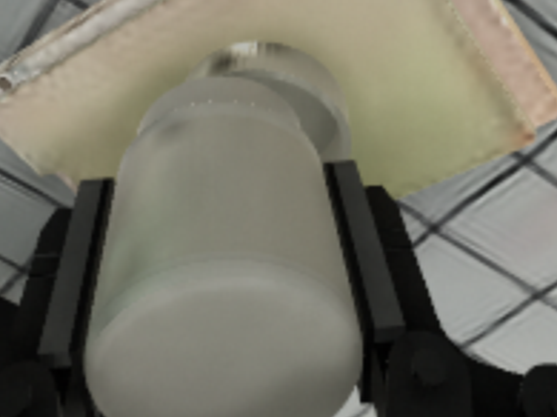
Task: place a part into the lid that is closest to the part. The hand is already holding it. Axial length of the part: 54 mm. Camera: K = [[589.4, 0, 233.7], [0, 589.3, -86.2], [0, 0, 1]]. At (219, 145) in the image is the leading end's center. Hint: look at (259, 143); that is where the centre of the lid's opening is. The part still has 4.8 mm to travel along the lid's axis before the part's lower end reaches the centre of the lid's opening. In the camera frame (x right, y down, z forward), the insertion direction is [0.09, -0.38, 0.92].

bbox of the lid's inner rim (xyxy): [179, 77, 342, 204]
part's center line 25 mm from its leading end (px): (221, 230)
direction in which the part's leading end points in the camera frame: [-0.04, -0.35, 0.93]
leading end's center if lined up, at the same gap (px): (258, 158)
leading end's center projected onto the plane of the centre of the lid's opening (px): (221, 131)

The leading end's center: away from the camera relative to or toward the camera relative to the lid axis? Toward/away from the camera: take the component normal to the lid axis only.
toward

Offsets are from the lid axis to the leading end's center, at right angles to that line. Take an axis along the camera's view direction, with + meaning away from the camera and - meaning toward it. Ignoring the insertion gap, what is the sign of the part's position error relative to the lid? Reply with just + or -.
-

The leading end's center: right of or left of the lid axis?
left

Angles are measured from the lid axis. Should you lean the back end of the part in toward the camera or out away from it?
away

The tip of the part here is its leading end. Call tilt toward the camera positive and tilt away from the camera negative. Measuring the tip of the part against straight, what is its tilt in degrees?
-2°

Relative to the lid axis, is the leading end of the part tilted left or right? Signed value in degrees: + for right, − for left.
-7

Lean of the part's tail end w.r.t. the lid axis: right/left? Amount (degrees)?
7° right
